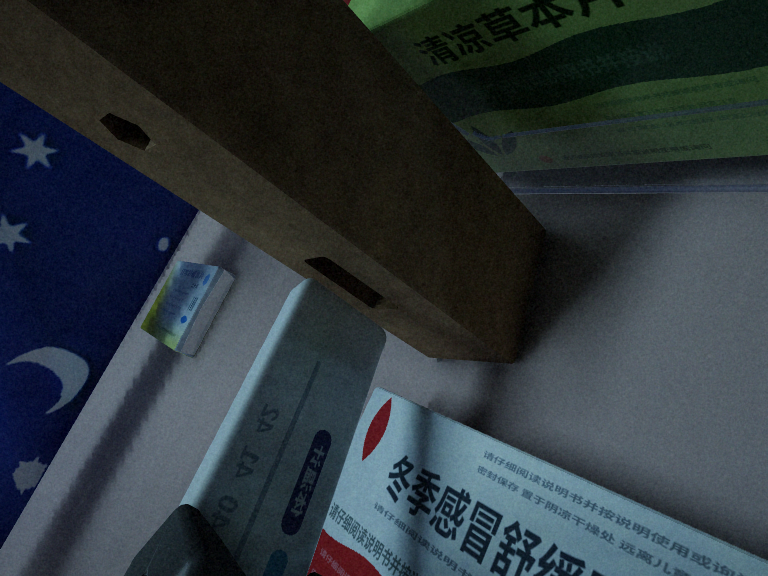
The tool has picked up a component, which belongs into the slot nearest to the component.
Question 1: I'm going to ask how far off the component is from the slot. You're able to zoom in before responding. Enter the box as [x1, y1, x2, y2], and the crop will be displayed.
[200, 176, 600, 576]
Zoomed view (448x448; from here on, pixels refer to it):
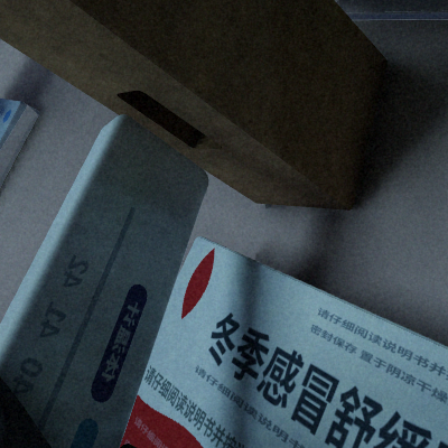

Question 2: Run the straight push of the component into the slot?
No. Swing the component's rear end 2° right and 18° farther from the camera, pivoting on its leading end. Roll it 12° clockwise, as seen from its rear end. Shift the component 3.6 mm closer to the camera. Then push it straight in.

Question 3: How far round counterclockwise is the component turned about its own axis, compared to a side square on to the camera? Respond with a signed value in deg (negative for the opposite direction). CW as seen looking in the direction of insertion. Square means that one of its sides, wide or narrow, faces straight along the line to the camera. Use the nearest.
-24
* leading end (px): [159, 148]
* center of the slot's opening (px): [169, 122]
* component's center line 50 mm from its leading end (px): [77, 342]
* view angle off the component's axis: 55°
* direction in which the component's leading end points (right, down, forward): [0.27, -0.73, 0.62]
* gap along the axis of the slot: 6.2 mm
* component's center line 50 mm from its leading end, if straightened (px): [83, 355]
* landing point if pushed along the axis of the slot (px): [167, 126]
